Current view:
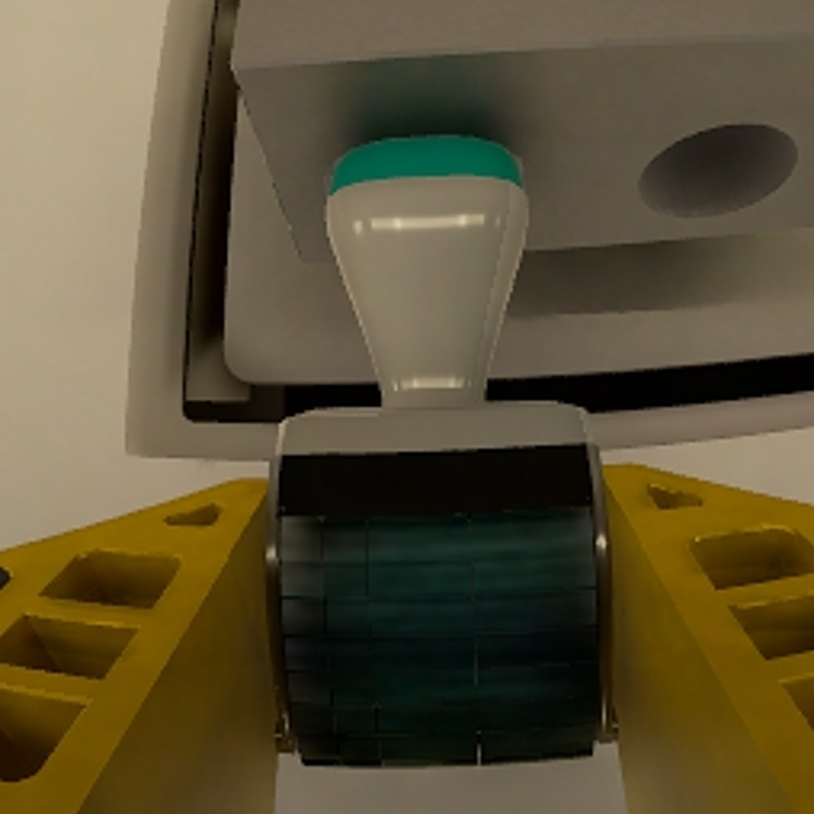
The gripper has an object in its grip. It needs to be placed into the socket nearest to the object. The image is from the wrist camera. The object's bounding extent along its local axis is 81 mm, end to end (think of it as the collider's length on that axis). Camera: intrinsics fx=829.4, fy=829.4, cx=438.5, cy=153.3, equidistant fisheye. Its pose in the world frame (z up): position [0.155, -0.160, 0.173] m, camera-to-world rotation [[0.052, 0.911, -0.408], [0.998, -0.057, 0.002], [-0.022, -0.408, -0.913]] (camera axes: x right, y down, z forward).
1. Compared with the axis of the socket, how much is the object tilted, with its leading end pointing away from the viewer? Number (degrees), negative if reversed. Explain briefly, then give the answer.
If it were straight, the object would be seen about 55° from end-on
It's seen about 59° from end-on
Its tail end leans 59 - 55 = 4° away from the viewer, so its leading end points toward the viewer
=> -4
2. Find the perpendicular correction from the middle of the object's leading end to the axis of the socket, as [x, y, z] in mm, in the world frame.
[1.7, -0.4, -8.2]
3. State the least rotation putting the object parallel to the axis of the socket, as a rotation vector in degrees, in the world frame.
[0, -3, 1]
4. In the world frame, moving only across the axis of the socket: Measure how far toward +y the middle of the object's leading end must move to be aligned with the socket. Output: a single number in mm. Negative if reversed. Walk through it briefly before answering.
Move to the right ≈ -0.2 mm, along [0.00, 1.00, -0.02]
Move away from the viewer ≈ 8.4 mm, along [0.20, -0.02, -0.98]
y: -0.2 × 1.0 + 8.4 × -0.02 = -0.4 mm
=> -0.4
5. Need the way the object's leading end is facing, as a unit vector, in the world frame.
[-0.99, 0.01, -0.14]
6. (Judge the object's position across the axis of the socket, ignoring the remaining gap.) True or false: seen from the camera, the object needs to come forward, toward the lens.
False
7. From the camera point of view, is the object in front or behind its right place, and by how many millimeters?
In front, 8.4 mm
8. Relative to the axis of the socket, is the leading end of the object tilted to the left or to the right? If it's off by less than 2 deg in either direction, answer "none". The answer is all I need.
none
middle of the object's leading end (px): (425, 164)
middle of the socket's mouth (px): (425, 193)
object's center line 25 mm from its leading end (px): (431, 328)
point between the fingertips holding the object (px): (437, 507)
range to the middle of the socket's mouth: 12.6 cm
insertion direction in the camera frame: [-0.05, -0.81, 0.58]
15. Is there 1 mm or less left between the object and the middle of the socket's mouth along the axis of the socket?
yes
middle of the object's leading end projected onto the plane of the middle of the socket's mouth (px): (425, 162)
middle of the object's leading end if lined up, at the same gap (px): (425, 195)
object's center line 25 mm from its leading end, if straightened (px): (433, 324)
